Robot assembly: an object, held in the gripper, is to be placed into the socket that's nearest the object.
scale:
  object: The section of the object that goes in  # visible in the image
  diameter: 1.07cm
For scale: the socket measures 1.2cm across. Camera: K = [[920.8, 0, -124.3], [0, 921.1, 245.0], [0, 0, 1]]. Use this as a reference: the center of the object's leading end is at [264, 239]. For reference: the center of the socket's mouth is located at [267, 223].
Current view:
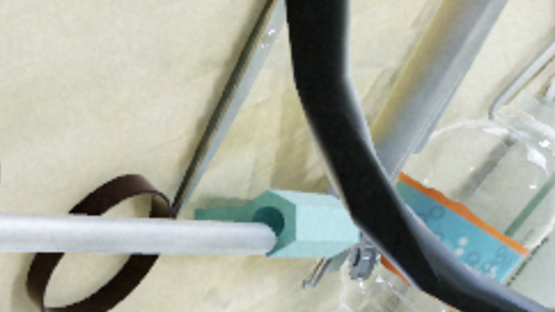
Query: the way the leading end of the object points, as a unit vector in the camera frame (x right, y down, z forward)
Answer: [0.78, 0.01, 0.63]

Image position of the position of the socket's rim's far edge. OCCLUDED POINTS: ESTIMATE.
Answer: [251, 222]

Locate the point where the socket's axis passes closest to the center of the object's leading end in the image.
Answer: [264, 223]

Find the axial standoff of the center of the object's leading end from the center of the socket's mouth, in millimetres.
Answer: 2.1

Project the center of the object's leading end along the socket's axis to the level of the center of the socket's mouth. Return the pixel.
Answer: [267, 239]

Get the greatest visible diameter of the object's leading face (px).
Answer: 28

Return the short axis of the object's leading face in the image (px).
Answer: 27

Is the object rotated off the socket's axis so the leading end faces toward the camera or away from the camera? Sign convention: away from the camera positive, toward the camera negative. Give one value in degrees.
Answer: -1

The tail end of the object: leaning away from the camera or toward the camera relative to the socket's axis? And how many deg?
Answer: 1 degree away

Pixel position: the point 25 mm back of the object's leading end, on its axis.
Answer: [225, 238]

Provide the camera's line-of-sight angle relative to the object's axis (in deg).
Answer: 28
